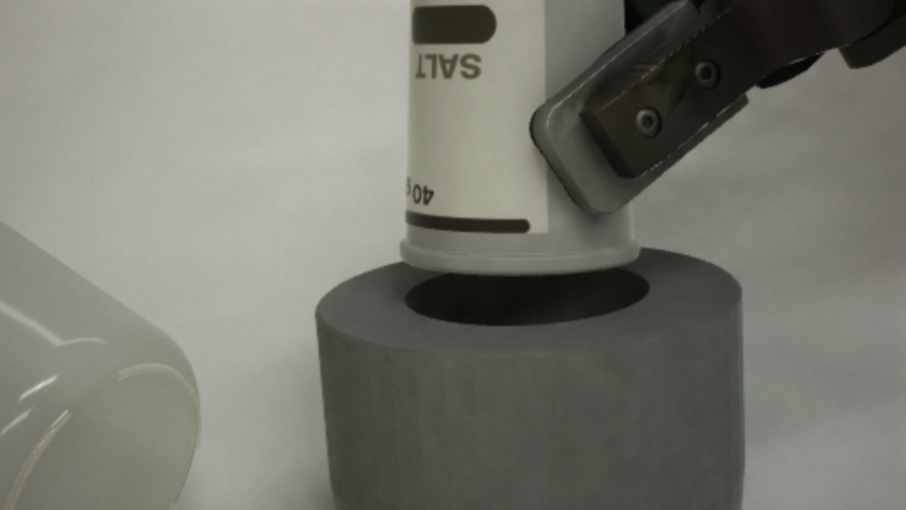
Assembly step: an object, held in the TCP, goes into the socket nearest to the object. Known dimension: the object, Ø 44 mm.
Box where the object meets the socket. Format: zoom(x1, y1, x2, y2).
zoom(380, 0, 880, 500)
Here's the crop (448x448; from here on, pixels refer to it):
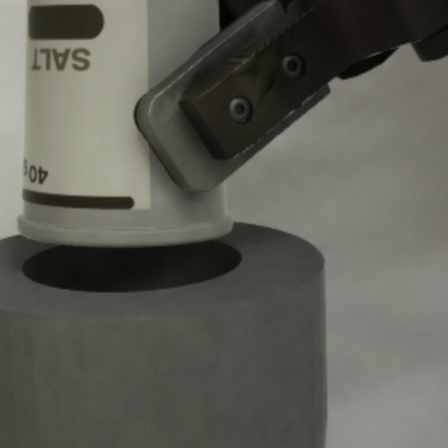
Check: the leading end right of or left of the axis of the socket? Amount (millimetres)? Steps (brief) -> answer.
Leading end at (124, 232), socket at (131, 261)
Gap along the axis ≈ 6.2 mm
Pushed straight in, it lands at (125, 261)
Its miss has a component of 5.3 px left
Scale that way ≈ 4.86 px/mm
Offset = 5.3 / 4.86 = 1.1 mm
Answer: left, 1.1 mm
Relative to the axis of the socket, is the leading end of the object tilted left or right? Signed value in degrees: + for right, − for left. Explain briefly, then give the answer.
Leading end at (124, 232)
30 mm back along its center line: (124, 85)
If it were straight, that would be at (116, 86)
The difference has a component of 8.3 px right
At about 4.99 px/mm, that's 8.3 / 4.99 = 1.7 mm
Its tail end leans asin(1.7 / 30) = 3° that way, so its leading end points left
Answer: -3
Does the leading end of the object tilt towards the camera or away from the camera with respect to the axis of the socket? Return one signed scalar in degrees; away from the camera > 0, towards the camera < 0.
-6
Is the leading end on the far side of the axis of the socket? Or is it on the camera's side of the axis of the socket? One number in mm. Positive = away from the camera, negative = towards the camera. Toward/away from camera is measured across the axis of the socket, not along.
0.1
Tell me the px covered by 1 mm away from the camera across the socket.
1.3
